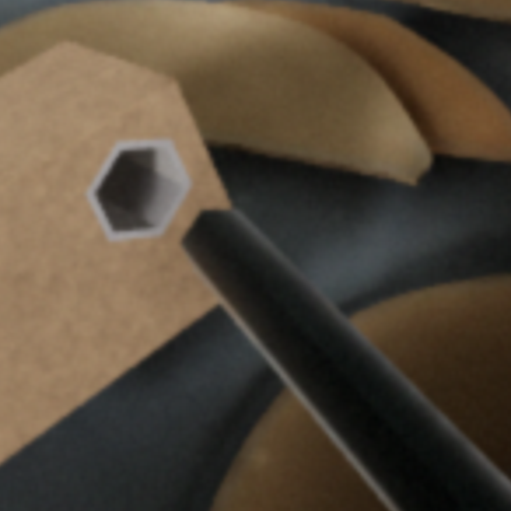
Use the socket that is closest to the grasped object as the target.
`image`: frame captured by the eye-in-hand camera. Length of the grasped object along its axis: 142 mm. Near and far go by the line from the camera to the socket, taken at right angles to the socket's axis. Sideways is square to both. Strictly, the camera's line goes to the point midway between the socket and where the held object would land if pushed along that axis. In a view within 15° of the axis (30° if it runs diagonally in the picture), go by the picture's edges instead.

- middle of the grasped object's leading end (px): x=214, y=238
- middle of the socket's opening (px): x=140, y=189
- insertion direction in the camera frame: [-0.61, -0.14, 0.78]
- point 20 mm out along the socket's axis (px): x=219, y=229
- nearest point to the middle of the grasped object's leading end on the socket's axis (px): x=189, y=214
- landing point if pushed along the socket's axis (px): x=163, y=212
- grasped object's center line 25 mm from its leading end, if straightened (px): x=331, y=299
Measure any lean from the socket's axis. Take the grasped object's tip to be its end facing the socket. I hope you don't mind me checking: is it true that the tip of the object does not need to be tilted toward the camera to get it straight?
No
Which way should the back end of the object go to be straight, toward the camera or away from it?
Away from the camera, by 7°.
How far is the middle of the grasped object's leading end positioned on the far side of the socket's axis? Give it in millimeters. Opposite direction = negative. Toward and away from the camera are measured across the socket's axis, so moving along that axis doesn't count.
4.7
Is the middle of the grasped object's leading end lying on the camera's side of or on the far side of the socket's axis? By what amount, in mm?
4.7 mm to the far side
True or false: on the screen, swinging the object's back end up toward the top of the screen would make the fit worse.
False
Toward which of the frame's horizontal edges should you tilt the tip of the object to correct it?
Toward the bottom edge
